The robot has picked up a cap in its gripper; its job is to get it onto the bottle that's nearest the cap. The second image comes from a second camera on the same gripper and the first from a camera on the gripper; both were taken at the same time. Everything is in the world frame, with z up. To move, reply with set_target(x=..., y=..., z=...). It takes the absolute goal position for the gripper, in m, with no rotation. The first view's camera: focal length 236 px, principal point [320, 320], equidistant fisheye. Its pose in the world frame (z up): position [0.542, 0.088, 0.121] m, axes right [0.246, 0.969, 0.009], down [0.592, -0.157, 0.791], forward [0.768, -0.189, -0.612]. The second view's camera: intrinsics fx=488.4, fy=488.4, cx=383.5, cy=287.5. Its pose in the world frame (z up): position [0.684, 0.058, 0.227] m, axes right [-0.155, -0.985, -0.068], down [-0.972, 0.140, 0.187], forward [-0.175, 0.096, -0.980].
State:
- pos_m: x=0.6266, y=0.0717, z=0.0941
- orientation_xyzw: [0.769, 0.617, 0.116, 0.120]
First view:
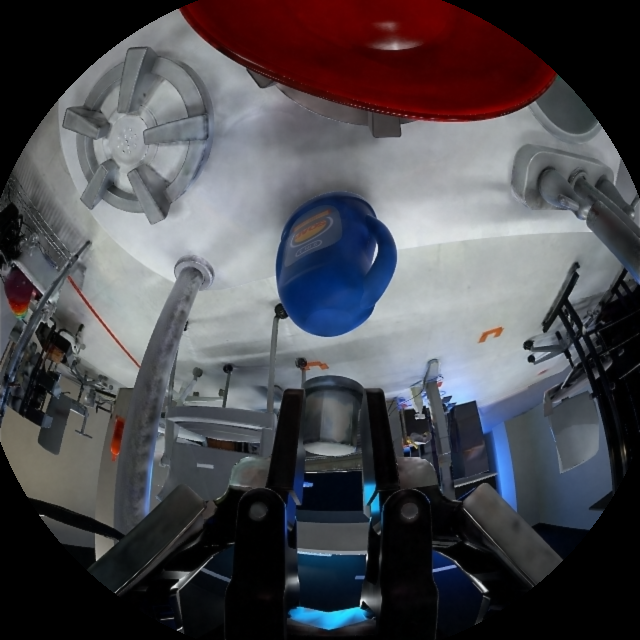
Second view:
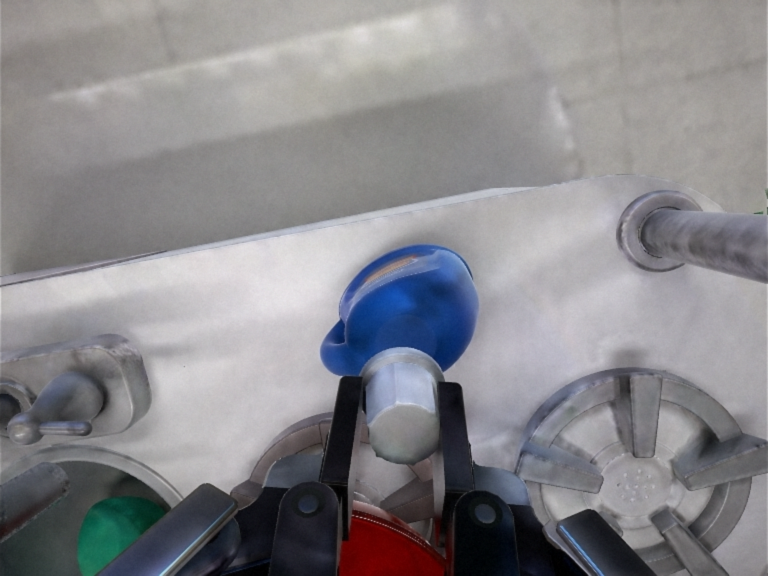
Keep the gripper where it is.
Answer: set_target(x=0.6266, y=0.0717, z=0.0941)
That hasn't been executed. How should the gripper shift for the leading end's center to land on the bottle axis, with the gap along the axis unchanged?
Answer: set_target(x=0.6282, y=0.0713, z=0.0941)
